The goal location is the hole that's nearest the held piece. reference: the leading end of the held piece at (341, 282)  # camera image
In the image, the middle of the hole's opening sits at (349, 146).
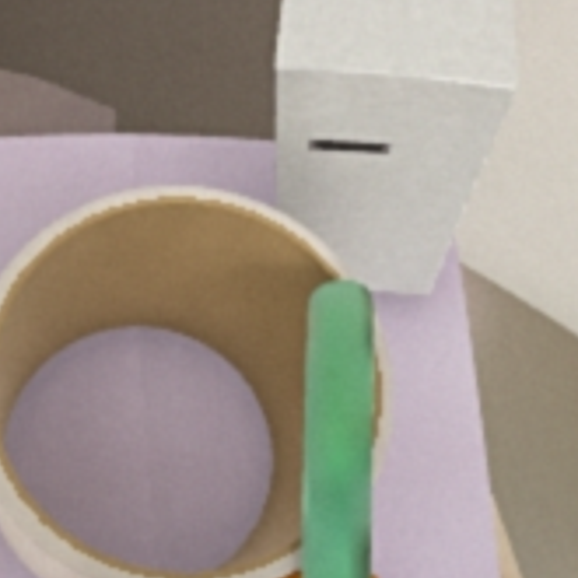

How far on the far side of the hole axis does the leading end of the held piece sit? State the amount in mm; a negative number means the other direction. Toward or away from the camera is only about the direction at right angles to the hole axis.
-0.1
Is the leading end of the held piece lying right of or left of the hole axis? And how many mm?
0.4 mm left
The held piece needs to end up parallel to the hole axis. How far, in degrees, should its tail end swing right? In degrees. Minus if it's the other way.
-0.5
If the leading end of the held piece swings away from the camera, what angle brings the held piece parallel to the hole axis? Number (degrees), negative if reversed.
1.5
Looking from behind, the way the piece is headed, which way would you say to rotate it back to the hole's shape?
Clockwise.
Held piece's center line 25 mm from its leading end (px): (339, 398)
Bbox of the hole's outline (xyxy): [315, 140, 383, 152]
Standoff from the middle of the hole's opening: 34.3 mm
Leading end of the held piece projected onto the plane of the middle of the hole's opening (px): (347, 146)
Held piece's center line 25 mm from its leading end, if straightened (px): (338, 397)
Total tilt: 1.6°
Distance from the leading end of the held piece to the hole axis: 0.5 mm
